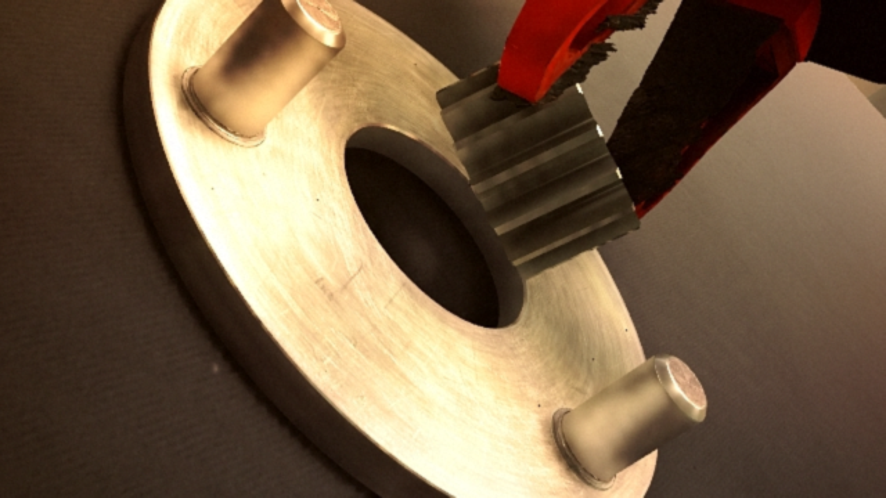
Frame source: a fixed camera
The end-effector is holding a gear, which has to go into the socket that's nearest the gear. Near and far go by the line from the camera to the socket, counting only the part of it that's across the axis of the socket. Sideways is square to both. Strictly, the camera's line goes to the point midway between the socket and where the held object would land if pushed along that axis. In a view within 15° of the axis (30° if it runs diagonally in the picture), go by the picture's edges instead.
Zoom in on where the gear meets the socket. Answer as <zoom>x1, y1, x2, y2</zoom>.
<zoom>240, 10, 690, 460</zoom>
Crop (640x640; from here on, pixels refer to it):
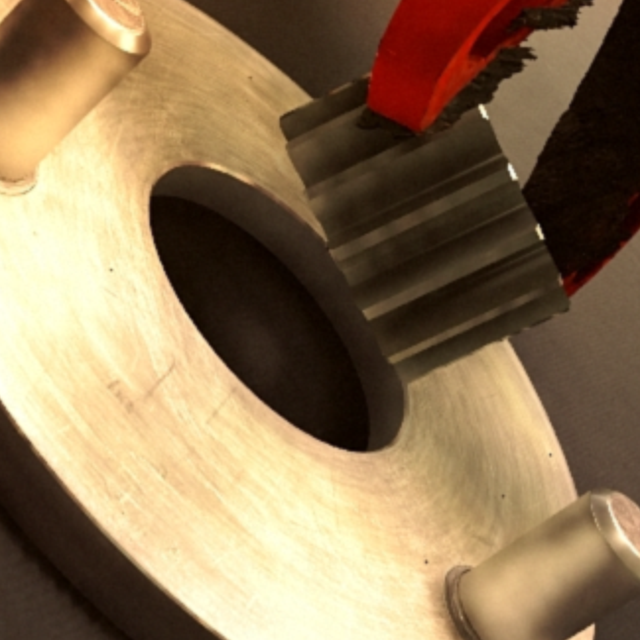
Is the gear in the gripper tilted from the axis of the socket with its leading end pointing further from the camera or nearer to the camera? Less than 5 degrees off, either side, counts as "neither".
nearer
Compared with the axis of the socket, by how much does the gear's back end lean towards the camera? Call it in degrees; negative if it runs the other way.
-18
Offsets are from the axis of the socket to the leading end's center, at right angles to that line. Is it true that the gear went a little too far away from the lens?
Yes
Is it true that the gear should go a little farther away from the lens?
No
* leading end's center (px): [343, 251]
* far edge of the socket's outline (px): [338, 257]
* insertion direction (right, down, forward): [-0.69, 0.57, 0.45]
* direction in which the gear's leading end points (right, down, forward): [-0.90, 0.42, 0.14]
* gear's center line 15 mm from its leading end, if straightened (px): [421, 186]
